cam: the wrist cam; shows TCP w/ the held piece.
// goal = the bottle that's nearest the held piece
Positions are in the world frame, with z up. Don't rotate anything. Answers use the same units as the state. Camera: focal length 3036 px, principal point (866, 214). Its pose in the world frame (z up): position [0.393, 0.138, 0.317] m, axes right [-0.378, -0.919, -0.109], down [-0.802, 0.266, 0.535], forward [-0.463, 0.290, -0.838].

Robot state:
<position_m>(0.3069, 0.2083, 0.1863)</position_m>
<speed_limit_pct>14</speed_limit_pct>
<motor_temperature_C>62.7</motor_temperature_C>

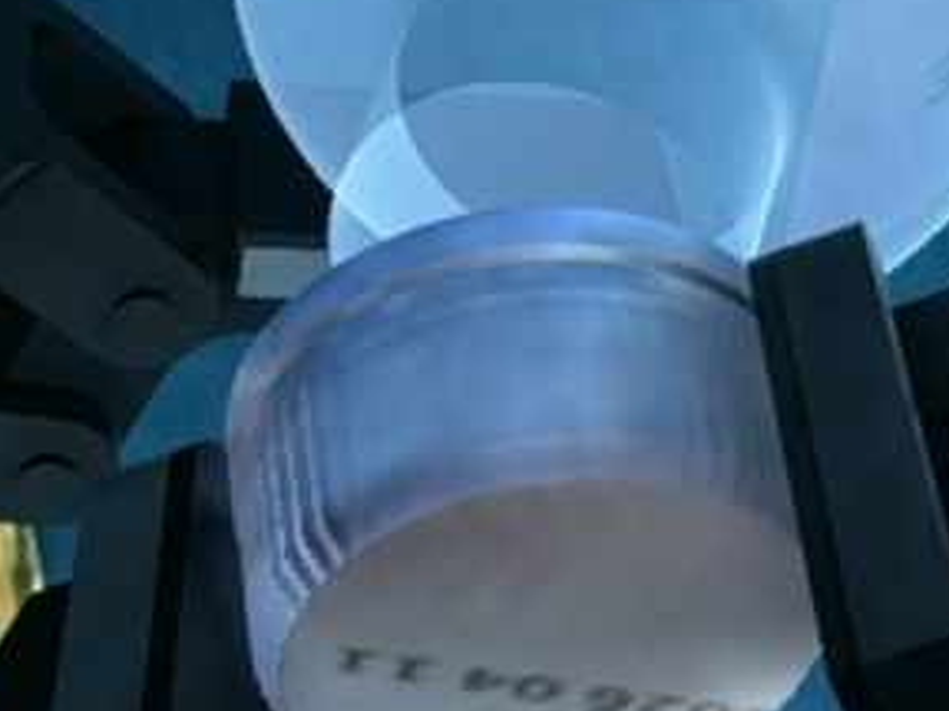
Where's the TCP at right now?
(0.3069, 0.2083, 0.1863)
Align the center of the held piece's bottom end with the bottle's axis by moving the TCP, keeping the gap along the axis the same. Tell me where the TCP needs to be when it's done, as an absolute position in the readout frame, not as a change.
(0.3108, 0.2072, 0.1863)
